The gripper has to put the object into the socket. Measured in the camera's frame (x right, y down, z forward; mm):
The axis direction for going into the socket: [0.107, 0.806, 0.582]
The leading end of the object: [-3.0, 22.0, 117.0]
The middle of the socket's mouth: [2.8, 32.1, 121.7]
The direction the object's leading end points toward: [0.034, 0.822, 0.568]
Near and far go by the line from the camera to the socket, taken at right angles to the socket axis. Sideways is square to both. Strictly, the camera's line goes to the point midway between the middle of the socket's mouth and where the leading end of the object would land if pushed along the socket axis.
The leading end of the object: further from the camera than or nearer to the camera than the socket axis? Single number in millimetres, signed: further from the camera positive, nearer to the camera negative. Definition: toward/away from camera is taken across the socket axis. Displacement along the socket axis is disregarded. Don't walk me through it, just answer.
2.6

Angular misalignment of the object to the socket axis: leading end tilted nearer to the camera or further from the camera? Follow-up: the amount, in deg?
1° nearer

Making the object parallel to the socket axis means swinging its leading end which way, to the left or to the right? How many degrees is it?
4° right

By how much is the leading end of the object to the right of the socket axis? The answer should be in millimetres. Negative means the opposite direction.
-4.2
